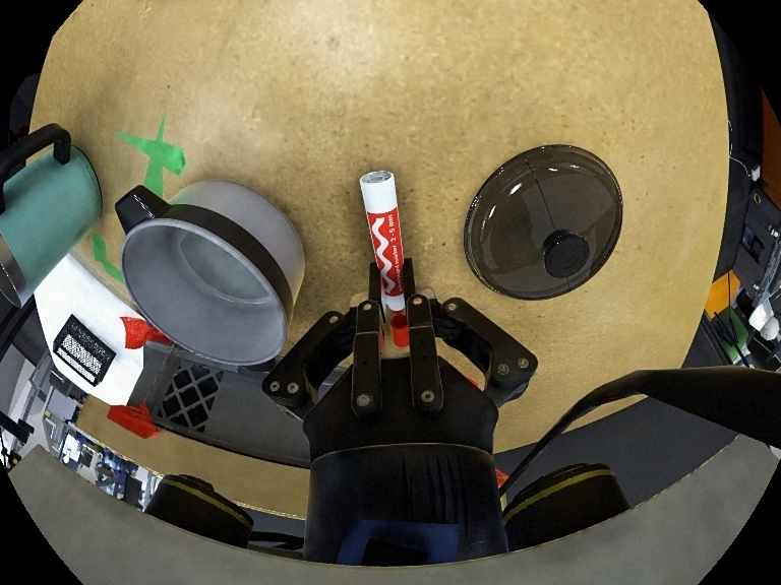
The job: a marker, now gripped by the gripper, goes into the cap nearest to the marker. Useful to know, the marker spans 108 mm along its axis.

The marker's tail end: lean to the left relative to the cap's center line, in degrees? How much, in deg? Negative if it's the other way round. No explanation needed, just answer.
0
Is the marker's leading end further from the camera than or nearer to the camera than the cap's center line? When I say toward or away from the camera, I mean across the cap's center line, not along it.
Nearer
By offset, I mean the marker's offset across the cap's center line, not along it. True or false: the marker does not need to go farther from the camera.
False
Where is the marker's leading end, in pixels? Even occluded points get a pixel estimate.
(398, 313)
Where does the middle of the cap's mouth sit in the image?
(400, 321)
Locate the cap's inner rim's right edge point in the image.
(408, 320)
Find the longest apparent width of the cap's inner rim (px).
17 px
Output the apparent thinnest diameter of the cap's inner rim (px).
13 px
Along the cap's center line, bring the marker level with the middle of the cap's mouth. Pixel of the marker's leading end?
(400, 324)
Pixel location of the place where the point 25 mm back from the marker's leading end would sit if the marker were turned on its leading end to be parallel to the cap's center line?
(394, 289)
